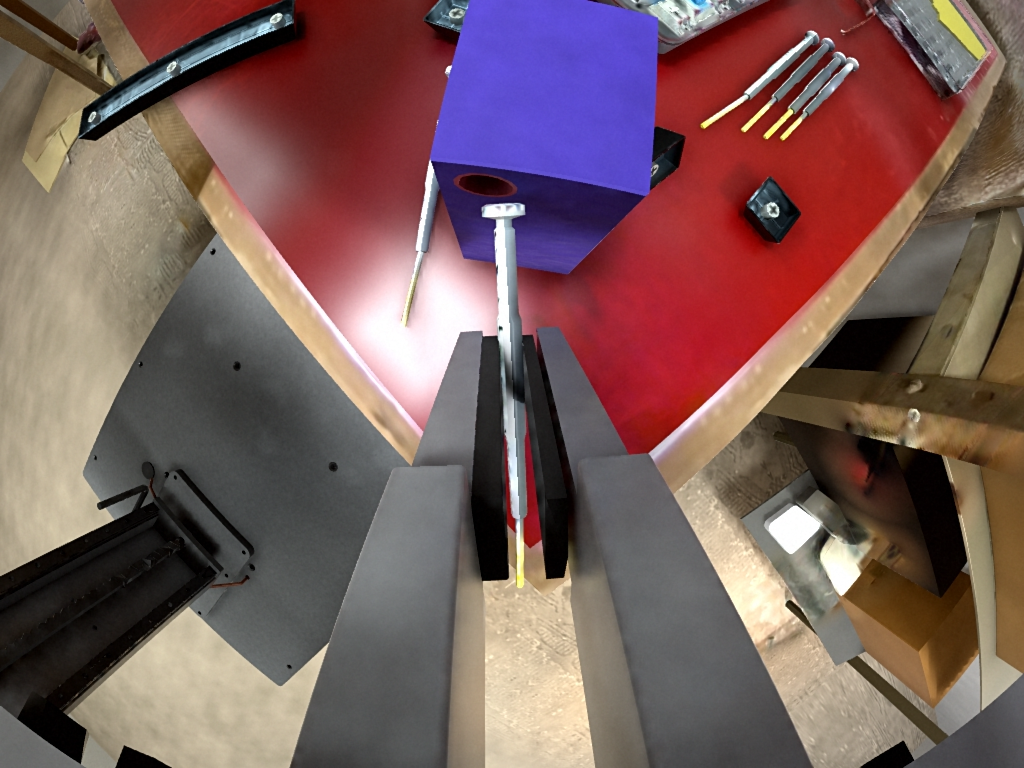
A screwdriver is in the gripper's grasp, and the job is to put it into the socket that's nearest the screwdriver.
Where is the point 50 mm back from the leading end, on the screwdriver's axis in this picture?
(515, 466)
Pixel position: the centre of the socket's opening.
(485, 185)
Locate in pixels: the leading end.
(503, 203)
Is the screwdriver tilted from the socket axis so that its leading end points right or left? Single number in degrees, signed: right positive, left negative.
-12
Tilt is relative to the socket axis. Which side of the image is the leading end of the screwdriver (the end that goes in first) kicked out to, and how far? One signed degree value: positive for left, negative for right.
12°
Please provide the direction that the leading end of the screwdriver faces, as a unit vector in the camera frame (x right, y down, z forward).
[-0.04, -0.92, -0.39]
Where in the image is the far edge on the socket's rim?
(484, 194)
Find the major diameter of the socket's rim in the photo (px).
55 px
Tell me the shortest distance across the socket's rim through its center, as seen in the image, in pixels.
19 px
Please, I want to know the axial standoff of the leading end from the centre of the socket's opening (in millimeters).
2.7 mm
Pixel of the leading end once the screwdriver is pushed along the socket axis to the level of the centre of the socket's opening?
(505, 188)
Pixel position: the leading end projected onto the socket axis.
(482, 200)
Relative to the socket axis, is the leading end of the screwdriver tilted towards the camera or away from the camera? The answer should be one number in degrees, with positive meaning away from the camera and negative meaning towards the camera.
-18
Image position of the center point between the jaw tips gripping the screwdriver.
(511, 364)
